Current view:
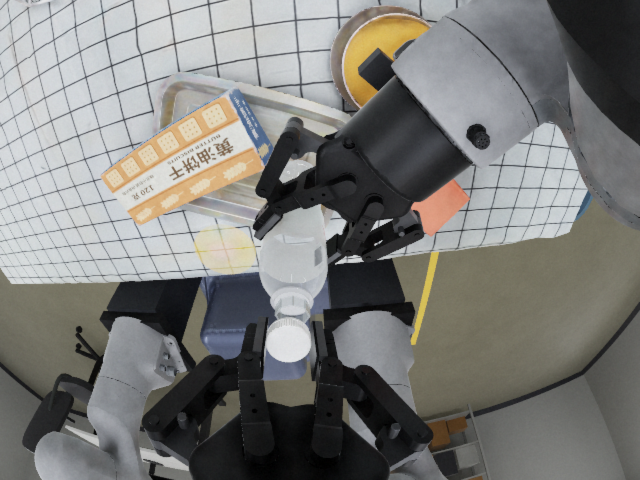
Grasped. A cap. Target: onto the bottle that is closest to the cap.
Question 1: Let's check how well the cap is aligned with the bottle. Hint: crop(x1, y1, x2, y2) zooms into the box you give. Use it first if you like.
crop(230, 270, 330, 370)
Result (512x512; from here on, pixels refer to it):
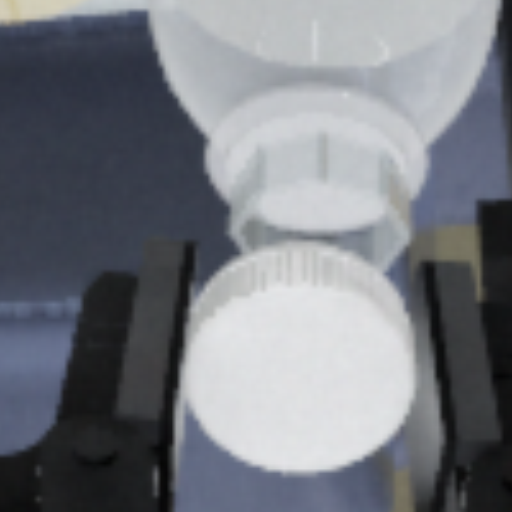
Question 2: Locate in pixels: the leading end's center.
(299,336)
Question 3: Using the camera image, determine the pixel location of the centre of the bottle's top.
(320,234)
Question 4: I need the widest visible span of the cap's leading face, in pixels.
221 px
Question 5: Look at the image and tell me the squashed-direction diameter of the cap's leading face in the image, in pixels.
184 px
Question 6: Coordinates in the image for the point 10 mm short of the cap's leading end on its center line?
(299,377)
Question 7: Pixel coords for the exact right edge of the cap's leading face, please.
(410,338)
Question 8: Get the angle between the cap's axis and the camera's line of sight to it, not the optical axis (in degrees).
32.1°
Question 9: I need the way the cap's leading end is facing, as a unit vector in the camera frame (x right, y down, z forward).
[-0.09, -0.24, 0.97]
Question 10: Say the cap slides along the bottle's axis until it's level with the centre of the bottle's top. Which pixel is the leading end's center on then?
(302,265)
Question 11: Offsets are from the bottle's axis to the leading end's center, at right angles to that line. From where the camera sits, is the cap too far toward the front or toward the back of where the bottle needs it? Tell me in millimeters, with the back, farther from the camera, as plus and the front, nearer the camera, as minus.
+7 mm
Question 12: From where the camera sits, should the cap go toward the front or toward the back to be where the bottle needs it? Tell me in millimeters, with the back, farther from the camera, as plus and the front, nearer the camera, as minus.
-7 mm
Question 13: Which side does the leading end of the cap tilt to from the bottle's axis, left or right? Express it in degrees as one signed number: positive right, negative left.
-1.1
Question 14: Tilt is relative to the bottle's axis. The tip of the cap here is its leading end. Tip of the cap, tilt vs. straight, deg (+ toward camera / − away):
-23.6°
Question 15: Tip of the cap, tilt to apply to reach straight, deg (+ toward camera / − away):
23.6°
